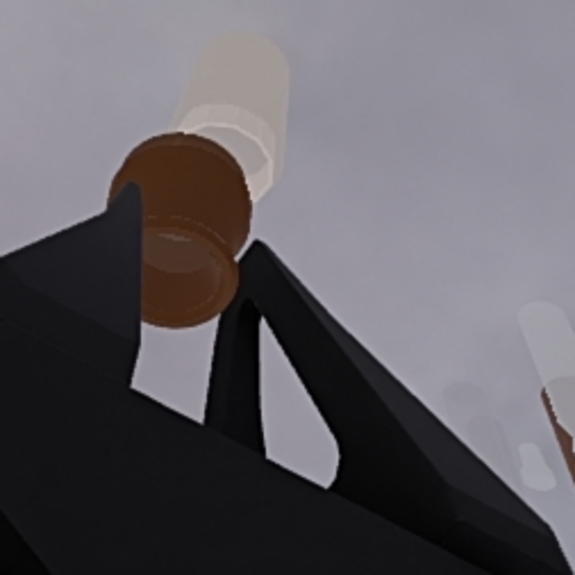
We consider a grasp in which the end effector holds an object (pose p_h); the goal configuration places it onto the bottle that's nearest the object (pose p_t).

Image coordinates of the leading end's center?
(182, 188)

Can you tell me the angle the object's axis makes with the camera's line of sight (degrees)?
38 degrees

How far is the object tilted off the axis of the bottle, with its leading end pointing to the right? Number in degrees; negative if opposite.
-6

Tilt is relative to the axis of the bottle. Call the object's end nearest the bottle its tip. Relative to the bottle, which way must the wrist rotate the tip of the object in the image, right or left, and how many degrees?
Right, 6 degrees

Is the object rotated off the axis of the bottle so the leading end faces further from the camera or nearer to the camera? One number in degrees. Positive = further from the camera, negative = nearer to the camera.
5

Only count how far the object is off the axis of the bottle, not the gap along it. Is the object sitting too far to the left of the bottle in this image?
Yes

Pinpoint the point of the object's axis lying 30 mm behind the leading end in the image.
(170, 266)

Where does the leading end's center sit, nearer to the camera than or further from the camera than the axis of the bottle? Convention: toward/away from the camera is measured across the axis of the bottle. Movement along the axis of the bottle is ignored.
Nearer

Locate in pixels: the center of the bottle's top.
(220, 166)

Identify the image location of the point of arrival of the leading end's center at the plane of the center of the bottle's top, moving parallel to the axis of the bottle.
(193, 151)
